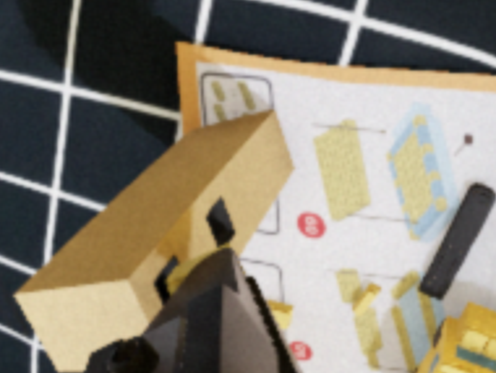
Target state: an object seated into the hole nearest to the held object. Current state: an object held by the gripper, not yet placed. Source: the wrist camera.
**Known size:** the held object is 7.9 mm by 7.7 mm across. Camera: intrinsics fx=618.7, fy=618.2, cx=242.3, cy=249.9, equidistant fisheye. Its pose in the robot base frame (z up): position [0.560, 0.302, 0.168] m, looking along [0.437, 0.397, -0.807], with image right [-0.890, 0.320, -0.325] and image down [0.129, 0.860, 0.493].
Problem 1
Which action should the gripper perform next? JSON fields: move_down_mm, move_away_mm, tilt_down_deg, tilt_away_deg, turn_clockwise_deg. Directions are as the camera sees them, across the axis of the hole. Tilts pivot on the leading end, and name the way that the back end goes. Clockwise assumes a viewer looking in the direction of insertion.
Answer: {"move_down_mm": -0.8, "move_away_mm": 3.1, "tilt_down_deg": 14, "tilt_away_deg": -3, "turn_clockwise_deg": -3}

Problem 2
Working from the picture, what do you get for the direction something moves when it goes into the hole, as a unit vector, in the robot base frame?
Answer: [1.00, 0.00, 0.00]

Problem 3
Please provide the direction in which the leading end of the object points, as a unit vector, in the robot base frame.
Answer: [0.97, 0.19, 0.15]

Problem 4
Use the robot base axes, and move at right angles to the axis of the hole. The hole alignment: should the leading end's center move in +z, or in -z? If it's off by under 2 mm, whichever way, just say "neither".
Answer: -z

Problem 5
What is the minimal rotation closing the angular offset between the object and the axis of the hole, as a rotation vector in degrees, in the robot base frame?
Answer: [0, 9, -11]
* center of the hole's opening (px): [173, 289]
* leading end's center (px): [180, 292]
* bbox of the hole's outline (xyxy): [154, 256, 191, 323]
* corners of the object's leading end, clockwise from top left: [175, 265], [196, 299], [184, 321], [162, 285]
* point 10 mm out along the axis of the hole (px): [220, 283]
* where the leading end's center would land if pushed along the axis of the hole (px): [165, 294]
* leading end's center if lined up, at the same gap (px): [188, 287]
